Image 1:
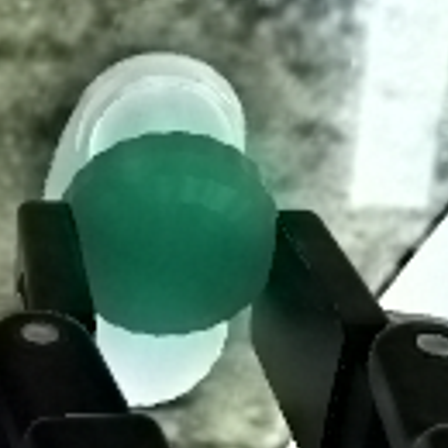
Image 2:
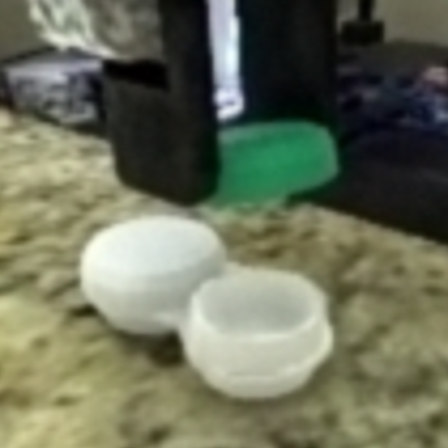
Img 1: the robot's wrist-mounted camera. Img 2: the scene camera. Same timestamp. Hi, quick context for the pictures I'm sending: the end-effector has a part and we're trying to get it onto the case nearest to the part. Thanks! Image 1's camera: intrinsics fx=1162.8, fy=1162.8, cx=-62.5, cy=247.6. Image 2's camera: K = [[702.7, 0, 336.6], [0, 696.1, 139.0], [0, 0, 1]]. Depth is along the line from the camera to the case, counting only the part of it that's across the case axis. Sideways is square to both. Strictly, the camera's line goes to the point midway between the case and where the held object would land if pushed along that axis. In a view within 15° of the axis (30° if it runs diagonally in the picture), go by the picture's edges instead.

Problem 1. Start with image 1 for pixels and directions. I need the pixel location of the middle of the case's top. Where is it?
[161, 154]
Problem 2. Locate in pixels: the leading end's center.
[165, 222]
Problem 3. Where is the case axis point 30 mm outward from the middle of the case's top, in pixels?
[185, 223]
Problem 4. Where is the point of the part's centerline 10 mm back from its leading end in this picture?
[170, 264]
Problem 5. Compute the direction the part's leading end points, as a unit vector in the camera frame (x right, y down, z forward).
[0.08, -0.60, 0.79]
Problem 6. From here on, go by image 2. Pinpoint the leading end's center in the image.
[257, 183]
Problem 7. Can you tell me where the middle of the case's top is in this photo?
[258, 300]
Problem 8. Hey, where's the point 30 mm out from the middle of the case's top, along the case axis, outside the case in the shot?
[259, 159]
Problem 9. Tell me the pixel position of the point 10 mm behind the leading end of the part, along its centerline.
[248, 133]
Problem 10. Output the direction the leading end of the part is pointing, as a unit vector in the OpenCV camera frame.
[0.14, 0.98, 0.15]
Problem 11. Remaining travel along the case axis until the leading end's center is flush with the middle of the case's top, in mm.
24.0 mm
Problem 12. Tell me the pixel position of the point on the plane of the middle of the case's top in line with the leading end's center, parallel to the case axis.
[256, 292]
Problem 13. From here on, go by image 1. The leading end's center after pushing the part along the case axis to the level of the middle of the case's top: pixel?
[148, 167]
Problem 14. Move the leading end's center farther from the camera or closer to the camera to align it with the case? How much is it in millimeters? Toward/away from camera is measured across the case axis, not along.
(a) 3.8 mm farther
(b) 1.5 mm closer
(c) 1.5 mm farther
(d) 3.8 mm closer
b
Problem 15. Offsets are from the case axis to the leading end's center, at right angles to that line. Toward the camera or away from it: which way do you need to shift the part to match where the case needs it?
Toward
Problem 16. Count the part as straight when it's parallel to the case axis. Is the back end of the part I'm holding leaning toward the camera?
No.
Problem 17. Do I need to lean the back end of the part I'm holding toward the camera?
Yes.
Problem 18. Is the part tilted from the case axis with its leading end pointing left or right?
right
